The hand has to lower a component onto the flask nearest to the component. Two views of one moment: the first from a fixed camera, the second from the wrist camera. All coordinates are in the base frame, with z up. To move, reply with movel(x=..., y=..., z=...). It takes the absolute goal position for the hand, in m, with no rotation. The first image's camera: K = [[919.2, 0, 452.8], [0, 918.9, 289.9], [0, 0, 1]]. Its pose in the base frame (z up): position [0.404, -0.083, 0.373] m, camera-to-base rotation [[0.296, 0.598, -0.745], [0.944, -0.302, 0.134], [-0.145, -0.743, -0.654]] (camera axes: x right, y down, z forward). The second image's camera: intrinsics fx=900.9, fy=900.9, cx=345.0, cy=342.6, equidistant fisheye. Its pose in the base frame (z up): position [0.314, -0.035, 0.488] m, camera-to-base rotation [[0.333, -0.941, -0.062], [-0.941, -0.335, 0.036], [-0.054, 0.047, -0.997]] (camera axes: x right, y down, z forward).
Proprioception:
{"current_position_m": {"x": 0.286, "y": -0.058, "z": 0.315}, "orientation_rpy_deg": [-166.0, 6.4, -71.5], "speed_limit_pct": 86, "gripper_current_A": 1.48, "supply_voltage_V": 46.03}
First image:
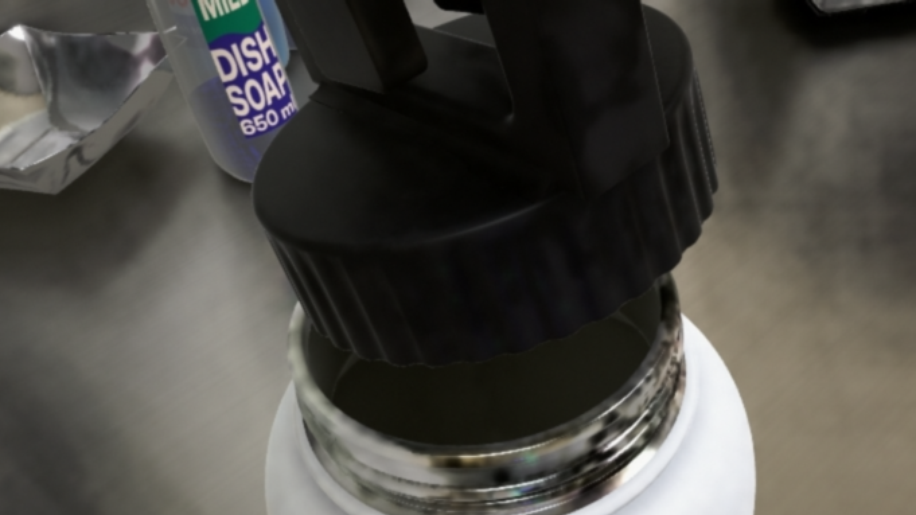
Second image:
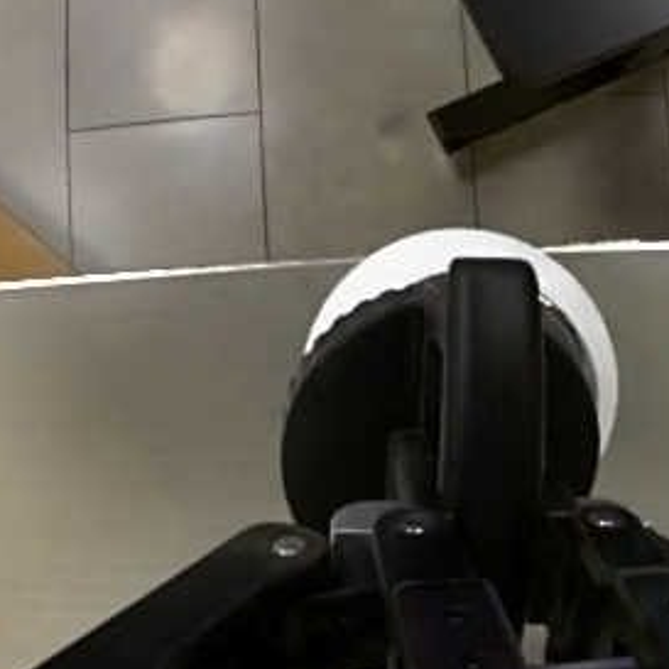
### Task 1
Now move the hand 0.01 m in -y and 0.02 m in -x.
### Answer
movel(x=0.266, y=-0.068, z=0.315)
